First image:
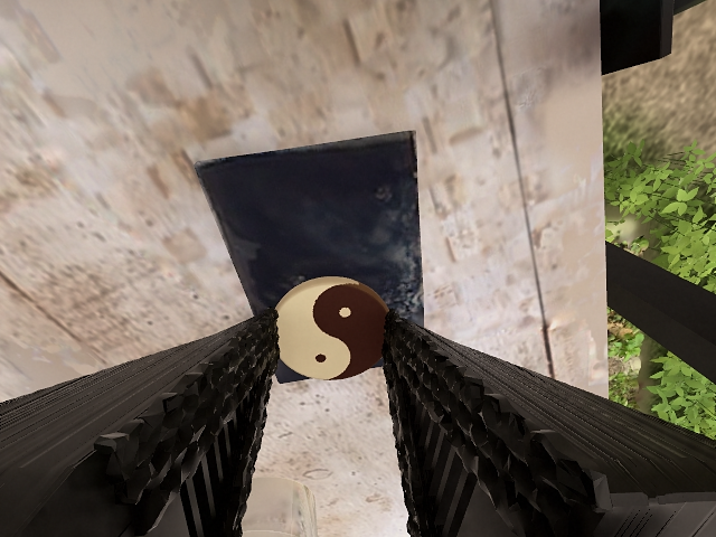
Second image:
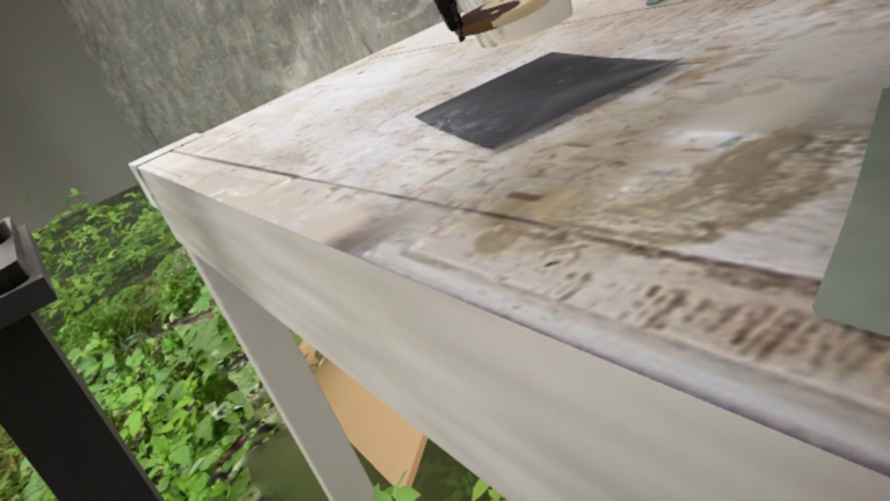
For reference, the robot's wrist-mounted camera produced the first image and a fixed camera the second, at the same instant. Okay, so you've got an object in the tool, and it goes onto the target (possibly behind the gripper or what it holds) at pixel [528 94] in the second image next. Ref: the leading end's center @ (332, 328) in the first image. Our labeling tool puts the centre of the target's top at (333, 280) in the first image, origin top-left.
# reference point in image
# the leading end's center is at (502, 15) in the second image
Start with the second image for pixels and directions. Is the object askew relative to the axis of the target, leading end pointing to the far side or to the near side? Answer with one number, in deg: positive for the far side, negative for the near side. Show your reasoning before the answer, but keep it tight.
If it were straight, the object would be seen about 84° from end-on
It's seen about 80° from end-on
Its tail end leans 84 - 80 = 4° to the near side, so its leading end points to the far side
So: 4
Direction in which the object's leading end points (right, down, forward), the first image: [-0.08, -0.40, 0.91]
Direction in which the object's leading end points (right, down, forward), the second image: [0.35, 0.83, 0.44]
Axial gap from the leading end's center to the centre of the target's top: 33.9 mm
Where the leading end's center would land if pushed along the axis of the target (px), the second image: (528, 94)
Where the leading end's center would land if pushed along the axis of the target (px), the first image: (333, 279)
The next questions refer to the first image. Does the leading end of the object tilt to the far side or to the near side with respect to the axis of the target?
Far side
